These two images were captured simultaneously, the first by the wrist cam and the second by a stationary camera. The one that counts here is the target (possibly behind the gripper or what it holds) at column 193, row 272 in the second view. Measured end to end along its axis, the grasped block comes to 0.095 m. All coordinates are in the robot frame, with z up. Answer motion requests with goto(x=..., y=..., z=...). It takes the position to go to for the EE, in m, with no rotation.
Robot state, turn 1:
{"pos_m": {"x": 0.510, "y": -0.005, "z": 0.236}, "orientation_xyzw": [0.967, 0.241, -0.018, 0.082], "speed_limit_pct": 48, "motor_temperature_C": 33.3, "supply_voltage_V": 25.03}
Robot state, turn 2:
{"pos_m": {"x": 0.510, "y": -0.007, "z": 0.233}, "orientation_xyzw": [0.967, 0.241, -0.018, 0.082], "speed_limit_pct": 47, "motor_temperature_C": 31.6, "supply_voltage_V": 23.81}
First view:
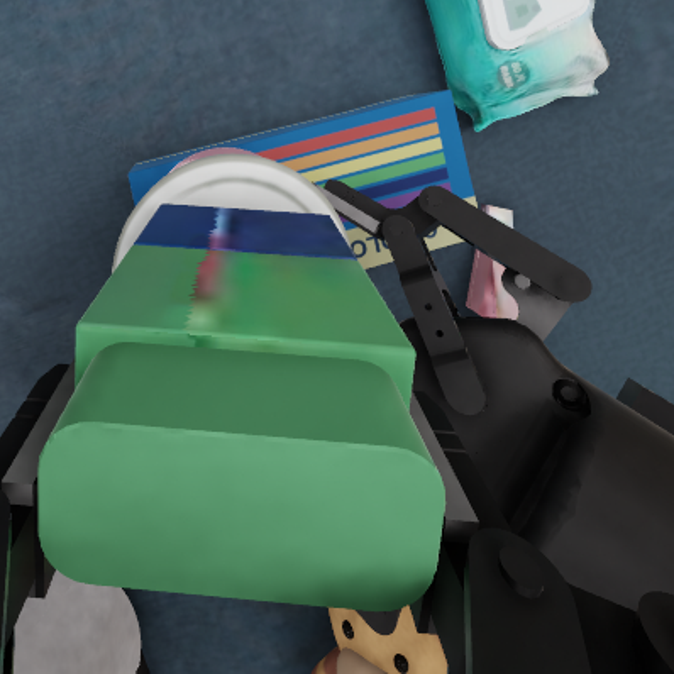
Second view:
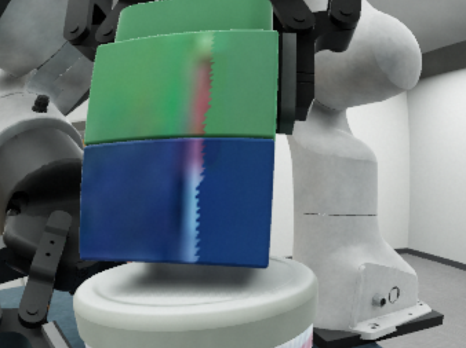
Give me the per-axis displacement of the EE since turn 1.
{"x": 0.000, "y": -0.002, "z": -0.003}
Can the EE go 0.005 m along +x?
goto(x=0.515, y=-0.007, z=0.233)
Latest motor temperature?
31.6 C
